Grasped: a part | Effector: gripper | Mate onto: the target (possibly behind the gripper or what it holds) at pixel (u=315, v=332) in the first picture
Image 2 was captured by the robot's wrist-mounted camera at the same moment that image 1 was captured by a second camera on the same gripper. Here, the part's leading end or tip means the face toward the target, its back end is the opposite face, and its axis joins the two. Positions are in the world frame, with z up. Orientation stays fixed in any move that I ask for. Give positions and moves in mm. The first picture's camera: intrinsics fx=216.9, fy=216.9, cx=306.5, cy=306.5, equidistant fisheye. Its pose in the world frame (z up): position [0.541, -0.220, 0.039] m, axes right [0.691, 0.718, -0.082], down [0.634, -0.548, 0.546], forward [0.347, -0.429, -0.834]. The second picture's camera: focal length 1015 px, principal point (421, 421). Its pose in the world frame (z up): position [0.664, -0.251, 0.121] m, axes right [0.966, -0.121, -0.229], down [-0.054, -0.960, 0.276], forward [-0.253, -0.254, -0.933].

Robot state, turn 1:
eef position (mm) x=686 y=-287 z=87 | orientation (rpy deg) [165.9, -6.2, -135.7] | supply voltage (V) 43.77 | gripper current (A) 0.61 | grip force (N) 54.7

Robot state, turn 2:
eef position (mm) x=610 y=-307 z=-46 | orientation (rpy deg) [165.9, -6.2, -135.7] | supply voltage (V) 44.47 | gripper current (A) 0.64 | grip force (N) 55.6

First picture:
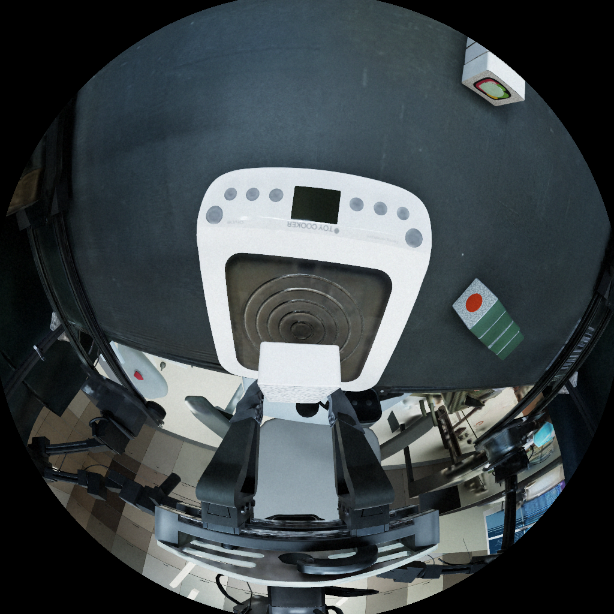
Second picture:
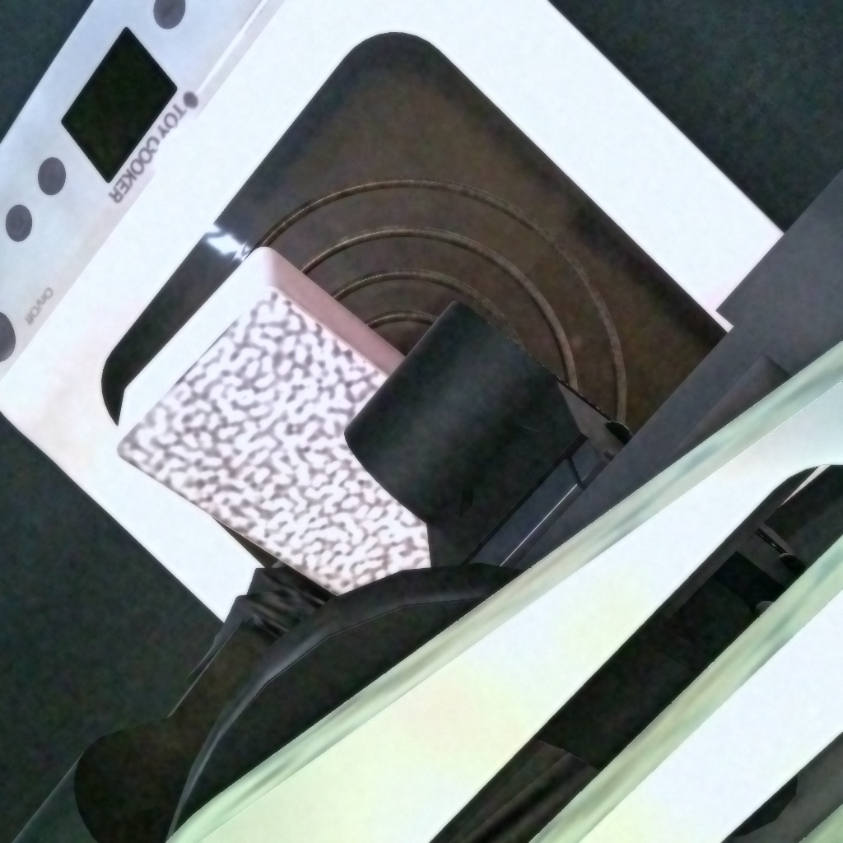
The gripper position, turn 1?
x=686 y=-287 z=87
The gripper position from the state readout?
x=610 y=-307 z=-46
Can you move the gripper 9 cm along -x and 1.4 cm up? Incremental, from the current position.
x=-90 y=0 z=14
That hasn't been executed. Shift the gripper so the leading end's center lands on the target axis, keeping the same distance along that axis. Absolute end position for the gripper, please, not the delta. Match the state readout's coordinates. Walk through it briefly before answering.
Now at x=610 y=-307 z=-46
Move by x=10 y=5 z=0
x: 610 + 10 = 620
y: -307 + 5 = -302
z: -46 + 0 = -46
Answer: x=620 y=-302 z=-46
